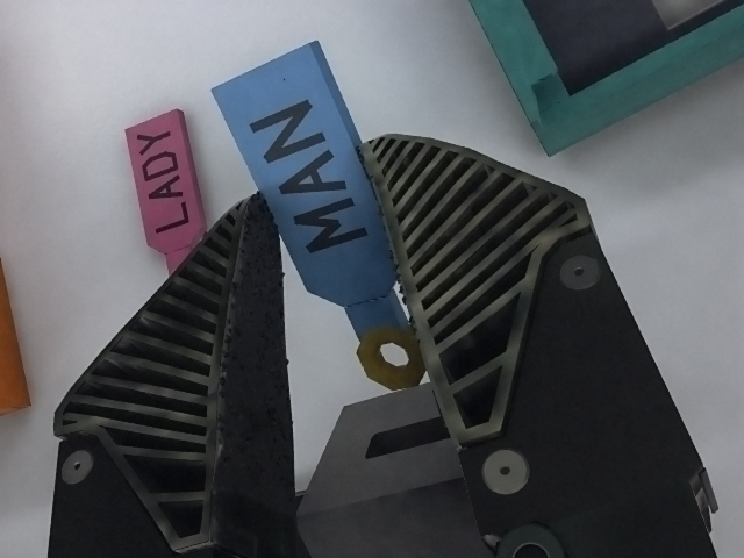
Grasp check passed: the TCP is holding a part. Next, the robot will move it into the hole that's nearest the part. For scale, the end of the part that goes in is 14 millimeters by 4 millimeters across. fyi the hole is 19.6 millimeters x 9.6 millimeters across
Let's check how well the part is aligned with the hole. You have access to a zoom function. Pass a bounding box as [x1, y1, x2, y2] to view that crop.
[200, 80, 570, 450]
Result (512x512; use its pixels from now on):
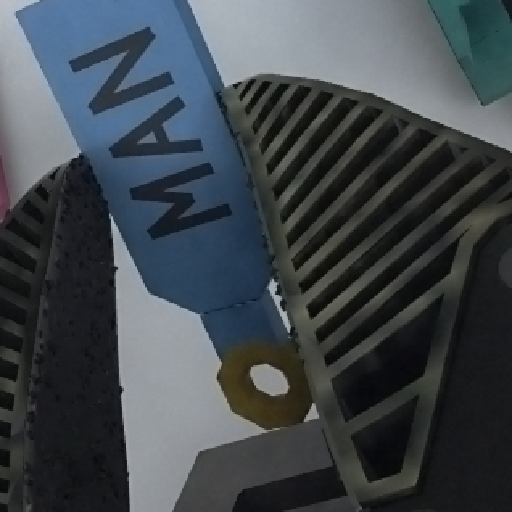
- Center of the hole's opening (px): (293, 492)
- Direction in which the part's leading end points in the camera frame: [0.39, 0.88, 0.28]
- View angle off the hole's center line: 63.1°
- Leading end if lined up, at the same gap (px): (266, 432)
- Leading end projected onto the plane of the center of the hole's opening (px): (314, 481)
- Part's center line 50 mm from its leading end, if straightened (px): (146, 100)
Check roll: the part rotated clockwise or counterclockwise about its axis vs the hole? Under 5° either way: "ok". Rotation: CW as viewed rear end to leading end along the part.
Clockwise
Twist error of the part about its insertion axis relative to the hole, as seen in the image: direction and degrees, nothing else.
clockwise 9.8°
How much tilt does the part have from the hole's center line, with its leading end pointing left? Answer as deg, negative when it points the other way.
-0.7
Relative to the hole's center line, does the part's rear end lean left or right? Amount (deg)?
Left, 0.7°
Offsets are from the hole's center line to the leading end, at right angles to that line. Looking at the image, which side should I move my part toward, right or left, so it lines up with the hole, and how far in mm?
Left, 3 mm
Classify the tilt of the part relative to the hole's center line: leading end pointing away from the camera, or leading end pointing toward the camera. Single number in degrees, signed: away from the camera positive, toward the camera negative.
0.9
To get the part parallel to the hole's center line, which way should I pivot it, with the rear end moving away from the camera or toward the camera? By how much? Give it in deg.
Away, 0.9°
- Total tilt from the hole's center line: 1.1°
